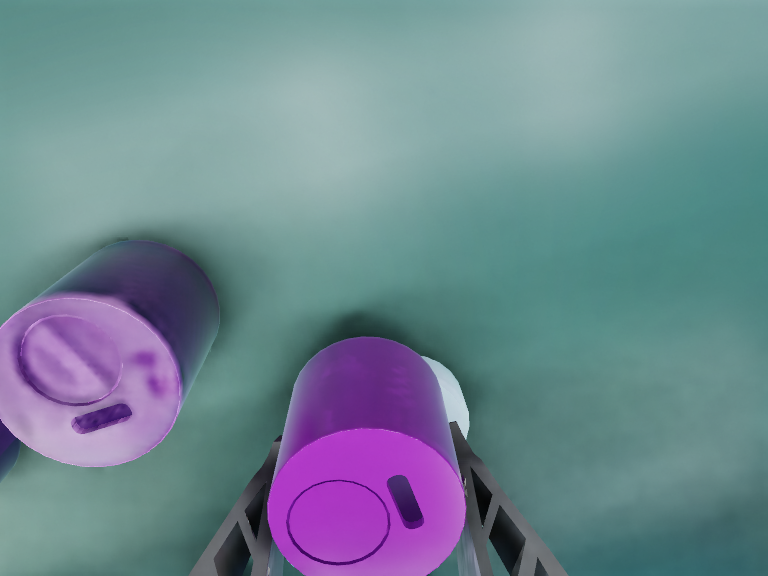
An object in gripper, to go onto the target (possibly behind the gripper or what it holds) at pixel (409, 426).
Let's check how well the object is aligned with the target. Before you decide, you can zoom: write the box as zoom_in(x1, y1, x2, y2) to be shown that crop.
zoom_in(190, 226, 540, 576)
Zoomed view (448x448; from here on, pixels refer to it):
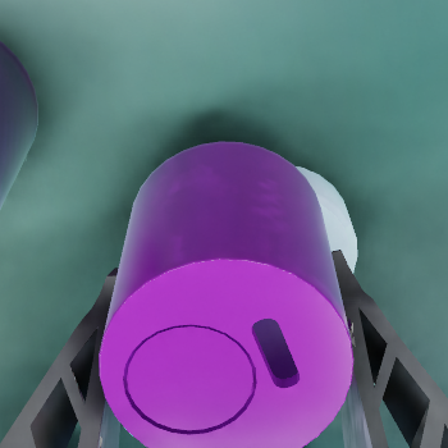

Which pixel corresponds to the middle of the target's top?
[281, 256]

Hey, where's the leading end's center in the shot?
[226, 229]

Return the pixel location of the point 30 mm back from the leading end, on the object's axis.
[226, 369]

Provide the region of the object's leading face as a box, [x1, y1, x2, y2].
[130, 140, 322, 310]

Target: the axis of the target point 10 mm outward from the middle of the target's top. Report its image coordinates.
[287, 296]

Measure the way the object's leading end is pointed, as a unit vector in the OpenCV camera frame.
[-0.02, -0.33, 0.94]

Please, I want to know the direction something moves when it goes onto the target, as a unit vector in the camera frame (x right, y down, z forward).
[-0.05, -0.34, 0.94]

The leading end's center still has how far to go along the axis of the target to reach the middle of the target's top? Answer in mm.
3.0 mm

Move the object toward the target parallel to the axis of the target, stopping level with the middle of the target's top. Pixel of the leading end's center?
[226, 218]

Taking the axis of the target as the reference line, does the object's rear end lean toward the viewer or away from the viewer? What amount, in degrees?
toward, 1°

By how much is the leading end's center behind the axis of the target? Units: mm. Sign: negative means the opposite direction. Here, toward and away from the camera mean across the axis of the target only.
-7.4

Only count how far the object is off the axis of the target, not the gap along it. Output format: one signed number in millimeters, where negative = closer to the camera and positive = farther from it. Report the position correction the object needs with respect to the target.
7.4

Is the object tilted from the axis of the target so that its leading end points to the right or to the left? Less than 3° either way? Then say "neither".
neither

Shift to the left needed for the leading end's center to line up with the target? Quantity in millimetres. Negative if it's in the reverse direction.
-7.4

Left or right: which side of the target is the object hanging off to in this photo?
left
